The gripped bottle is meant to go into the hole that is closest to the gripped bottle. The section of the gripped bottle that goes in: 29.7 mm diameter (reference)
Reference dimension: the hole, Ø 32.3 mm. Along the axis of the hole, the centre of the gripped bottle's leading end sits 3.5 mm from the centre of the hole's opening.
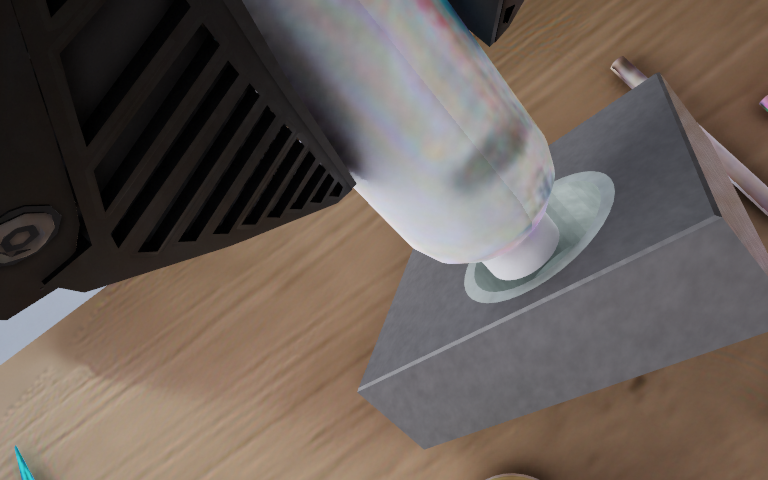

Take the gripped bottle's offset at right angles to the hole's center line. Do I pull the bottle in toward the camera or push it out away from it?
Push it out away from the camera, 9.7 mm.
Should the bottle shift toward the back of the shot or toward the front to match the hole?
Toward the back
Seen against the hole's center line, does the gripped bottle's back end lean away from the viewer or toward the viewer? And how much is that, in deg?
10° toward
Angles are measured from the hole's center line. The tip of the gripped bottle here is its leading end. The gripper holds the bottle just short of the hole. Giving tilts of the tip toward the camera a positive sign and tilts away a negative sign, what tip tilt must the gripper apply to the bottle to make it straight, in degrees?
+10°
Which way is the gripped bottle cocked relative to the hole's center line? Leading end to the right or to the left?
Left
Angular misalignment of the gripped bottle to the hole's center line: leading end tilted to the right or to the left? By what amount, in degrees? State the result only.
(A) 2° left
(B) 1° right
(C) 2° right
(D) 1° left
A
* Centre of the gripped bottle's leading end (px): [523, 249]
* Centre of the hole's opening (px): [532, 234]
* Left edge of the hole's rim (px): [476, 283]
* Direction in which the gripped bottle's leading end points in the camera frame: [0.64, 0.64, 0.43]
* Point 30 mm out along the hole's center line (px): [440, 133]
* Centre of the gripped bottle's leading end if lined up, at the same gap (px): [522, 223]
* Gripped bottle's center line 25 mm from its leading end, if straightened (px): [439, 158]
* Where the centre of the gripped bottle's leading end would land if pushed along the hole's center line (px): [534, 260]
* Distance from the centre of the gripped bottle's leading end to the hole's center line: 10.3 mm
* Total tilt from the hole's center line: 11°
